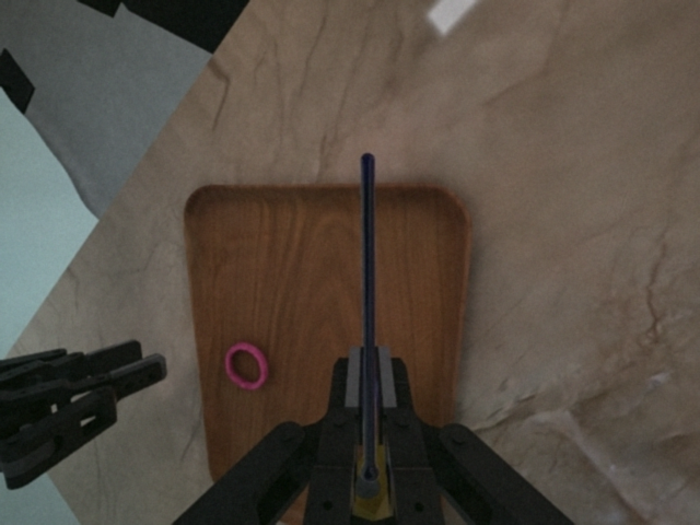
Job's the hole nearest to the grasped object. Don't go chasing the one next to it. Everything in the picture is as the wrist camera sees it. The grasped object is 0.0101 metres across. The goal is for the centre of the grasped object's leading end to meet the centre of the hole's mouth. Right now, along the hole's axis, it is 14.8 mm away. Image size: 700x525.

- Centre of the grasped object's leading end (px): [369, 478]
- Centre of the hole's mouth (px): [366, 486]
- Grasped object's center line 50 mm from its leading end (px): [369, 392]
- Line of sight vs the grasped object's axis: 45.1°
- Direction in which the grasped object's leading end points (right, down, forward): [0.02, 0.98, 0.21]
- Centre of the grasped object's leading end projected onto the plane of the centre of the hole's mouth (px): [369, 501]
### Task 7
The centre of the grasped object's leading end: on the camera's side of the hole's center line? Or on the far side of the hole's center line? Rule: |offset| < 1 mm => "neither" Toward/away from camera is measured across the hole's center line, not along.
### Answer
Camera's side
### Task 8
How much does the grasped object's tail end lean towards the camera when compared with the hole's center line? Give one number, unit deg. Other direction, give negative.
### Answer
-0.5
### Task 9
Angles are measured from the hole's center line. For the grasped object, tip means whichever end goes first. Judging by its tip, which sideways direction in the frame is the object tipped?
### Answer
Right
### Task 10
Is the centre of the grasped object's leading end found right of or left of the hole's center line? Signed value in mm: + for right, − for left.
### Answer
1.9
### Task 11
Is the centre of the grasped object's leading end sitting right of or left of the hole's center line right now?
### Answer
Right
